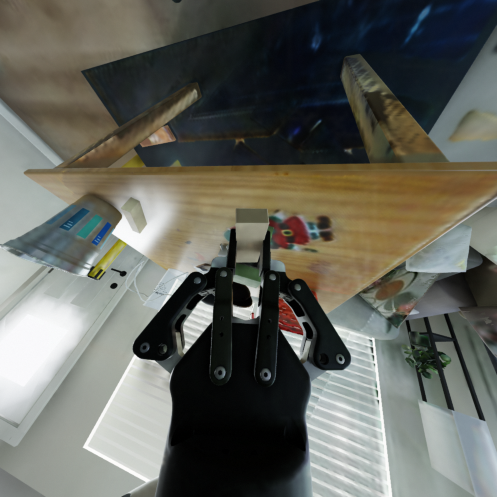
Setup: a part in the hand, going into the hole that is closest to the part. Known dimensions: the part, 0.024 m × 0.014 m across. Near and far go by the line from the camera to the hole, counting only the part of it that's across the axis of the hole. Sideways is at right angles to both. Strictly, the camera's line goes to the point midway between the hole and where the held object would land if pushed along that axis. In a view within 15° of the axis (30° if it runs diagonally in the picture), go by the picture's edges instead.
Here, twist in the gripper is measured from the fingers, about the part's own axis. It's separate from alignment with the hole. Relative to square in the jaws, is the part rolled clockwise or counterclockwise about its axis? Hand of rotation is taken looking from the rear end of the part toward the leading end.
counterclockwise
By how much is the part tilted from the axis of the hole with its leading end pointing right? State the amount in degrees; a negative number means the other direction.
6
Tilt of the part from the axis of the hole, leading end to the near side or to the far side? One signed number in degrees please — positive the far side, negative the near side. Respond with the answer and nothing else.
2
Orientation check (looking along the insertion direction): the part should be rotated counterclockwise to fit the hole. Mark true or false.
False
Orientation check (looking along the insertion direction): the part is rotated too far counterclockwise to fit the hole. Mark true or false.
True
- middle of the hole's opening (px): (250, 259)
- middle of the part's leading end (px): (246, 256)
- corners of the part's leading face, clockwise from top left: (236, 251), (256, 251), (257, 262), (236, 262)
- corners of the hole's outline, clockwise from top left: (242, 250), (262, 256), (259, 268), (238, 262)
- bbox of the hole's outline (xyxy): [238, 250, 262, 268]
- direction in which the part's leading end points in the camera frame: [-0.06, 0.45, 0.89]
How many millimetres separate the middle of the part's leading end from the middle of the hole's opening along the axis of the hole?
Hard to tell at this size: probably 6 to 26 mm. A closer look would help.
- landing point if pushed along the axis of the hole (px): (245, 260)
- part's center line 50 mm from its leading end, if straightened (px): (255, 234)
